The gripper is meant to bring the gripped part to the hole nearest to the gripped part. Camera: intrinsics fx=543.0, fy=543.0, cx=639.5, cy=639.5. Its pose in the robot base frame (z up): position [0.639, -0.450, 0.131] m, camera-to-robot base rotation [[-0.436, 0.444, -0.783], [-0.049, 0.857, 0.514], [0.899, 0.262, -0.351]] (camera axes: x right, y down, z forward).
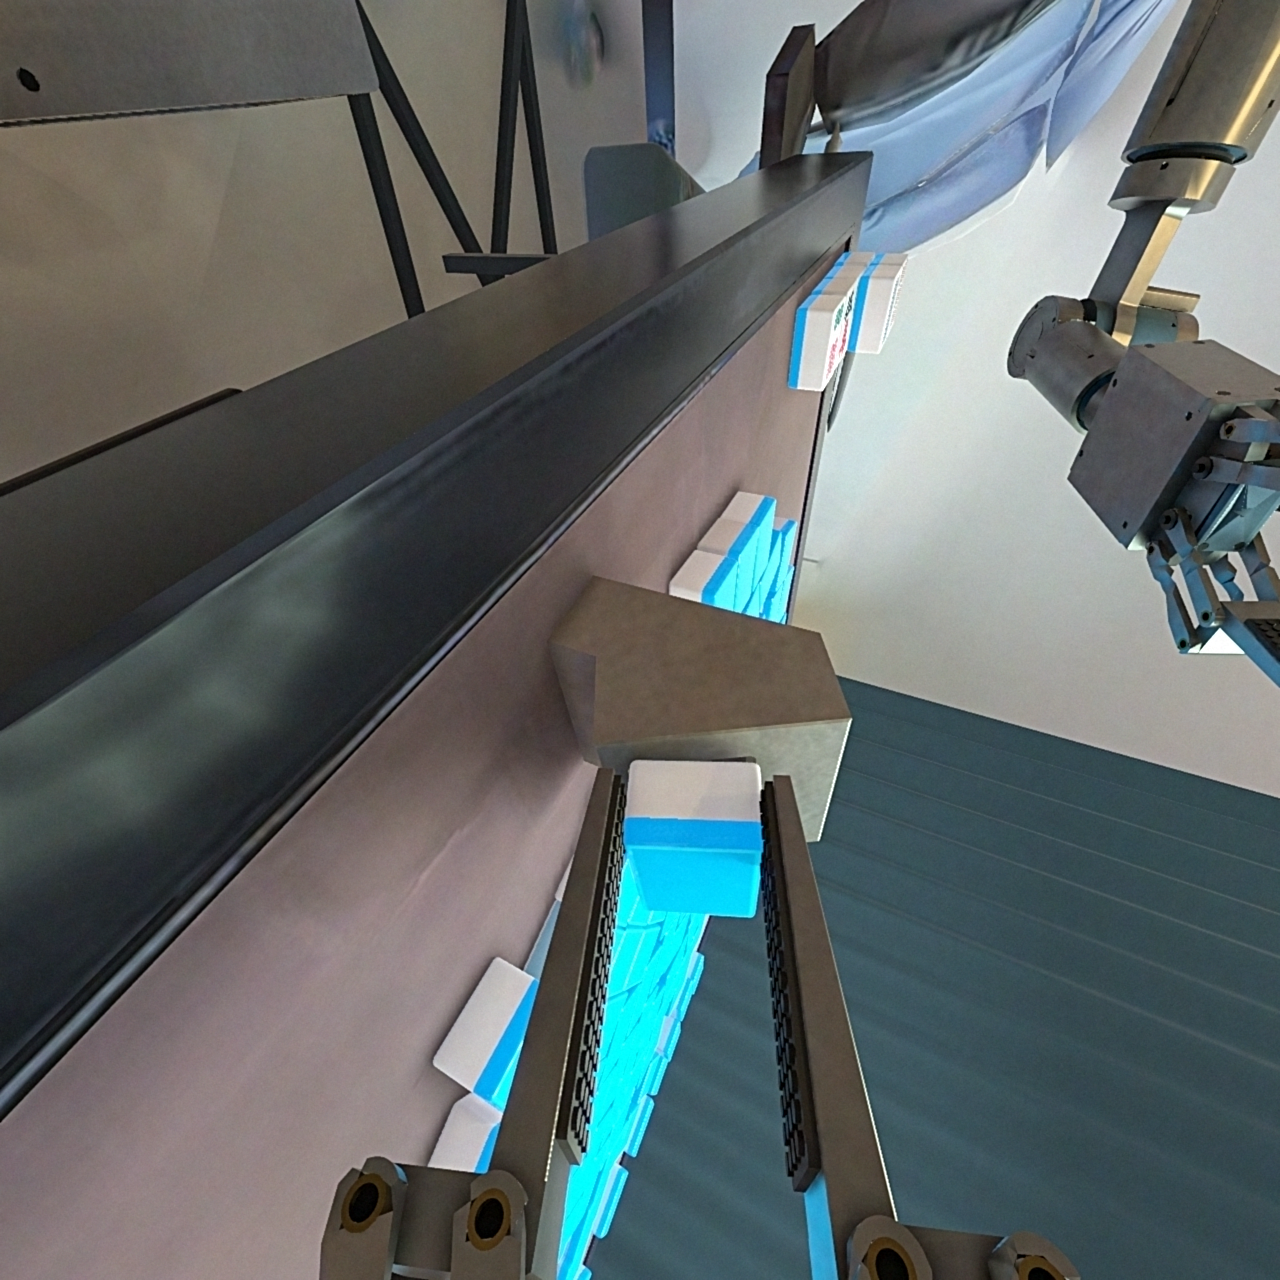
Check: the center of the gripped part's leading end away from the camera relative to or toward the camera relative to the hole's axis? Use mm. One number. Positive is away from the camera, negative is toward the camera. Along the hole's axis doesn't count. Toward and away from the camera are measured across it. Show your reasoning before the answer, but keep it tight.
Leading end at (696, 803), hole at (695, 804)
Gap along the axis ≈ 2.8 mm
Pushed straight in, it lands at (695, 795)
Its miss has a component of 8.5 px toward the camera
Scale that way ≈ 1.5 px/mm
Offset = 8.5 / 1.5 = 5.7 mm
Final answer: -5.7
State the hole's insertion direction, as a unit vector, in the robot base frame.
[-0.85, -0.25, -0.46]
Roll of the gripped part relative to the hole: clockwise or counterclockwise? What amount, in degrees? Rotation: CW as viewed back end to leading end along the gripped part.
clockwise, 1°
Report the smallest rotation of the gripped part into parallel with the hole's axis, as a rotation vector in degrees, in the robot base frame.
[2, -7, 0]
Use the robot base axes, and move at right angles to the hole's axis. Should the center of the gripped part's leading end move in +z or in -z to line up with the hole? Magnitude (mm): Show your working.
Move right ≈ -0.3 mm, along [-0.43, -0.18, 0.89]
Move away from the camera ≈ 5.7 mm, along [-0.31, 0.95, 0.04]
z: -0.3 × 0.89 + 5.7 × 0.04 = 0.0 mm
Final answer: 0.0 mm
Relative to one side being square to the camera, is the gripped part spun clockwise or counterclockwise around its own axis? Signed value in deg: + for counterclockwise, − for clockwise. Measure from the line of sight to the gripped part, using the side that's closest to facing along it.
2
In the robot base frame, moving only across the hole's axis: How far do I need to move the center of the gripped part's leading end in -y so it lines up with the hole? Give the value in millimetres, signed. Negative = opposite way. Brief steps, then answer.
Move right ≈ -0.3 mm, along [-0.43, -0.18, 0.89]
Move away from the camera ≈ 5.7 mm, along [-0.31, 0.95, 0.04]
y: -0.3 × -0.18 + 5.7 × 0.95 = 5.5 mm
Final answer: -5.5
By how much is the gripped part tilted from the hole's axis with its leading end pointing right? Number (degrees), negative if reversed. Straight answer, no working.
7
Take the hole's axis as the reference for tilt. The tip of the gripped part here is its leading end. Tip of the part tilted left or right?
Right
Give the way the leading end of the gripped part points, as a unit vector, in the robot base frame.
[-0.90, -0.26, -0.35]
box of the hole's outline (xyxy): [627, 755, 756, 843]
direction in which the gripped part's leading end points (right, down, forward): [0.09, -0.72, 0.69]
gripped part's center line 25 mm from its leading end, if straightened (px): (705, 885)
